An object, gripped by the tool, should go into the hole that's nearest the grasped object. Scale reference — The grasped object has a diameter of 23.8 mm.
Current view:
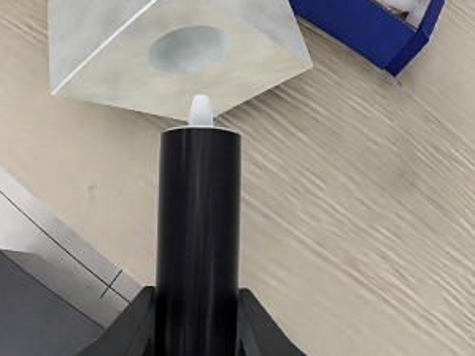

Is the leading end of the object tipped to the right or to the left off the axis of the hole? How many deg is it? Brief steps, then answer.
Leading end at (201, 97)
50 mm back along its center line: (197, 269)
If it were straight, that would be at (238, 267)
The difference has a component of 41.5 px to the left
At about 3.63 px/mm, that's 41.5 / 3.63 = 11.4 mm
Its tail end leans asin(11.4 / 50) = 13° that way, so its leading end points to the right
So: 13° right
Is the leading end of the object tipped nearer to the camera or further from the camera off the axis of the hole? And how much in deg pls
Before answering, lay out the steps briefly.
If it were straight, the object would be seen about 65° from end-on
It's seen about 73° from end-on
Its tail end leans 73 - 65 = 8° further from the camera, so its leading end points nearer to the camera
So: 8° nearer
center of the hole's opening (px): (189, 51)
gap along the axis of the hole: 16.1 mm
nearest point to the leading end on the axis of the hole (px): (200, 96)
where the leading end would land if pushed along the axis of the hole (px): (190, 51)
